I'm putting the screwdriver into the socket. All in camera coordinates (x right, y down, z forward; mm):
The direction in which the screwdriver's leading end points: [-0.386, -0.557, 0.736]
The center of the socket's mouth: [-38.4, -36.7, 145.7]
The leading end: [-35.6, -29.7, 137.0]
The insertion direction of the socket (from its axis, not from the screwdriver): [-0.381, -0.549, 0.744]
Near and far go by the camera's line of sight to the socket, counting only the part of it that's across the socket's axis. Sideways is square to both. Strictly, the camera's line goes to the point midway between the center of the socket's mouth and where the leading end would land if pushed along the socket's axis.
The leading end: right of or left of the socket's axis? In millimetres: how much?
2 mm left
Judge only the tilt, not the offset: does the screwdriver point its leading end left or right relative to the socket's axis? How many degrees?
0°
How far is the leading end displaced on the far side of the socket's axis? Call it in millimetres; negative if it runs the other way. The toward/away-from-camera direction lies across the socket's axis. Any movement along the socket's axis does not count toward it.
0
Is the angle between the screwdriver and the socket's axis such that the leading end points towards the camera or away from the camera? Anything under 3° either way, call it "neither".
neither
